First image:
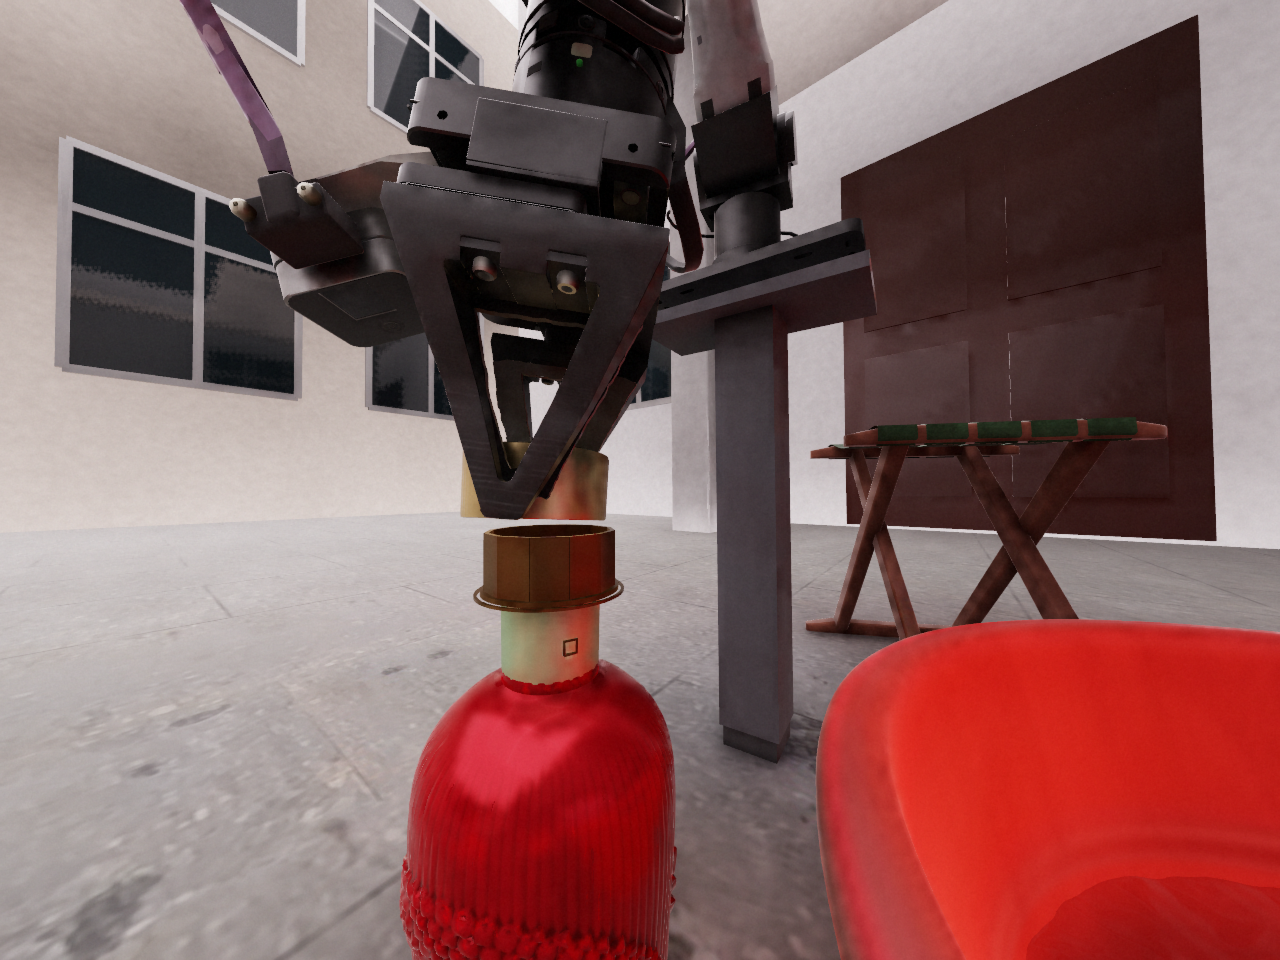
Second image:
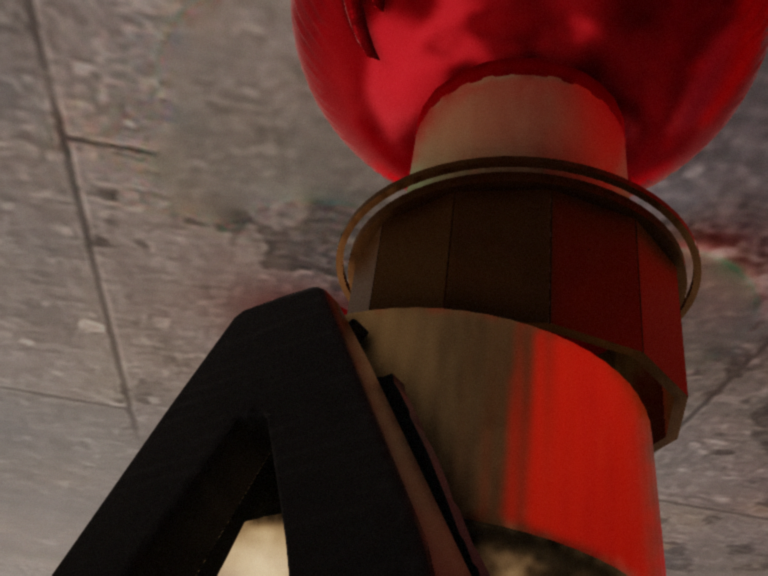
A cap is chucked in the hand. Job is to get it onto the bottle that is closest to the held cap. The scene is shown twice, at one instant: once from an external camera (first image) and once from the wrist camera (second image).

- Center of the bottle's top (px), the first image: [551, 529]
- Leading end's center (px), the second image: [443, 428]
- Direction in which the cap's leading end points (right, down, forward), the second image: [0.14, -0.77, 0.62]
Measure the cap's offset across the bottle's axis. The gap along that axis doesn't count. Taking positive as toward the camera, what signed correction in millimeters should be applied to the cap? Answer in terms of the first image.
+5.3 mm
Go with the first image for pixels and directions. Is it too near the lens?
No
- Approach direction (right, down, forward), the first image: [0.01, 1.00, -0.02]
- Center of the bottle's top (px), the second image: [505, 413]
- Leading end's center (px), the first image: [536, 519]
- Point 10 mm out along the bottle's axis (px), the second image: [501, 491]
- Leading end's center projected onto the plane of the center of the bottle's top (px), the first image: [536, 528]
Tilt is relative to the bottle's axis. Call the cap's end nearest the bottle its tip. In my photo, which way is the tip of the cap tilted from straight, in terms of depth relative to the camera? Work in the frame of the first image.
Toward the camera
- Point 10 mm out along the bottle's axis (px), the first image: [551, 499]
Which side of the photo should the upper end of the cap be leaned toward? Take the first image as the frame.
The left.
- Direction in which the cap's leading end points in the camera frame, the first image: [-0.02, 0.99, -0.10]
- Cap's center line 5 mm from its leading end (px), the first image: [536, 504]
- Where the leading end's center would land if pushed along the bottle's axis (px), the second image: [445, 404]
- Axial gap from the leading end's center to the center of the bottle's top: 3.2 mm
